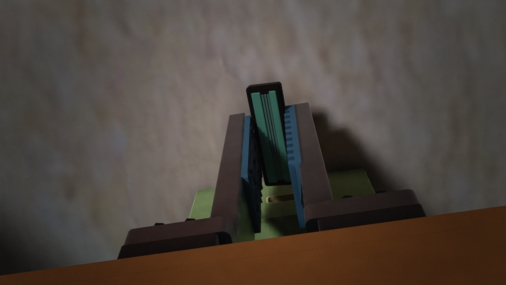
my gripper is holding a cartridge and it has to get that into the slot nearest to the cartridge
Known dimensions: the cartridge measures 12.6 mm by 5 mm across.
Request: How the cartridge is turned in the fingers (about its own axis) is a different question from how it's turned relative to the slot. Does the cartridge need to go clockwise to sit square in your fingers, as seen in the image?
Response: No
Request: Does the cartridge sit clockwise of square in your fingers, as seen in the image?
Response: Yes
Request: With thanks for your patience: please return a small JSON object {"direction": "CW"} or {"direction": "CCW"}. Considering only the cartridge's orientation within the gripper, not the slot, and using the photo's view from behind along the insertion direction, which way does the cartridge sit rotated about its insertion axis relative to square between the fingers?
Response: {"direction": "CW"}
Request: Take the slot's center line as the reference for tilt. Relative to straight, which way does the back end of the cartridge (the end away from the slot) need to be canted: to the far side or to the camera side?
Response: Far side
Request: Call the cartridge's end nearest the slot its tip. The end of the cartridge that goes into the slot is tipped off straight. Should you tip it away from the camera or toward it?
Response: toward
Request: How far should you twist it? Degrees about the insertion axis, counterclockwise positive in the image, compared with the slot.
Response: +10.9
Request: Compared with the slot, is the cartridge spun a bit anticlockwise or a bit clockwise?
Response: clockwise
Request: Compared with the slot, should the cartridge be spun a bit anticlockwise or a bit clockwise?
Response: anticlockwise
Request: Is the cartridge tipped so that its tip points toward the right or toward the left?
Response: Its tip points toward the right.
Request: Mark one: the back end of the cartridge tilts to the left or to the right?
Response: left
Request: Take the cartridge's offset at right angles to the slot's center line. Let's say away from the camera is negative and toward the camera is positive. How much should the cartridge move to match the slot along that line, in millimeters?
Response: -1.8 mm
